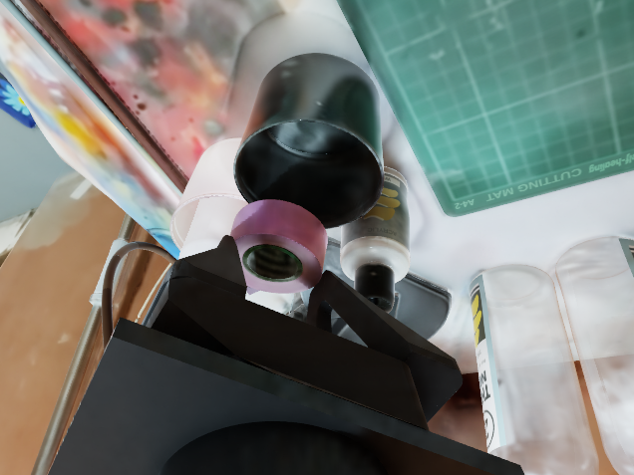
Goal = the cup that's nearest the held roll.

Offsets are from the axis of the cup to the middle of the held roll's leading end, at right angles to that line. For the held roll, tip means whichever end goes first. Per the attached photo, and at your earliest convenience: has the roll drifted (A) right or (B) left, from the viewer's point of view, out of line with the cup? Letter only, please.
B
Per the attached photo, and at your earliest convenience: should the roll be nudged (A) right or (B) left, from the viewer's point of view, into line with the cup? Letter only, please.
A
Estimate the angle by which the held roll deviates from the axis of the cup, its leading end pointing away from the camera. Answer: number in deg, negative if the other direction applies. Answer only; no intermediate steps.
-0.8
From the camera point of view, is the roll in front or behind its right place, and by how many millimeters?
Behind, 18 mm
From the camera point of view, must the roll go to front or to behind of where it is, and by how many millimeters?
To front, 18 mm
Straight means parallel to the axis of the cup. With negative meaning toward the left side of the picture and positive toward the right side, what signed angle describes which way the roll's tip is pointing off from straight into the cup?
+1.6°
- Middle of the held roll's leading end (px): (279,232)
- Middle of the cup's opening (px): (307,180)
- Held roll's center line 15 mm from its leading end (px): (273,259)
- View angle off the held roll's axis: 51.1°
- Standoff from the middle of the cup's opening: 16 mm
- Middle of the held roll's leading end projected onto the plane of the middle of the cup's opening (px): (284,205)
